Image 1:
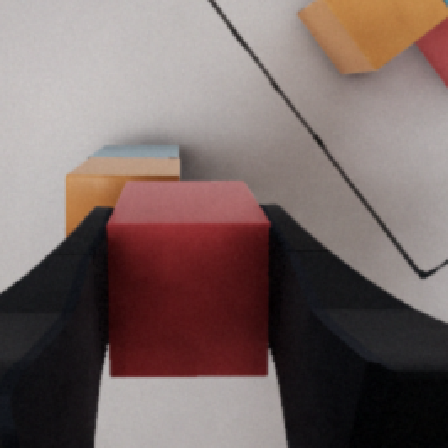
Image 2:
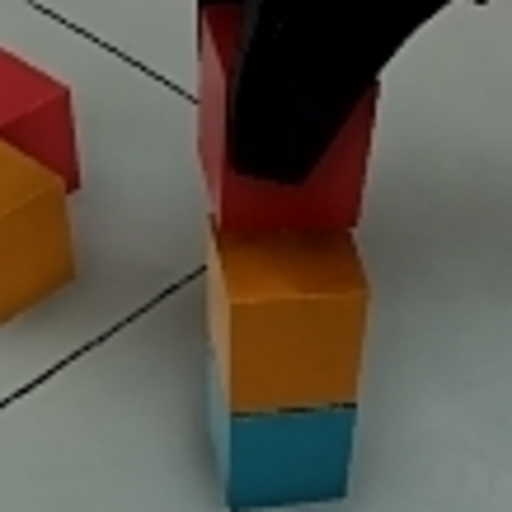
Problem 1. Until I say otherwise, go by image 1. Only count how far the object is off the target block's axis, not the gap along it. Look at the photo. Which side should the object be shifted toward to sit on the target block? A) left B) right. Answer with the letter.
A

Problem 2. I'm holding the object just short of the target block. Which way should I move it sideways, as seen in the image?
Left.

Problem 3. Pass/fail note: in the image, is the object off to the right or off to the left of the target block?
Off to the right

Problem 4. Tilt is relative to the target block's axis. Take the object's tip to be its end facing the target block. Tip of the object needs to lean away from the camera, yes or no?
Yes

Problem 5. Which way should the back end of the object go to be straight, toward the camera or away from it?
Toward the camera, by 3°.
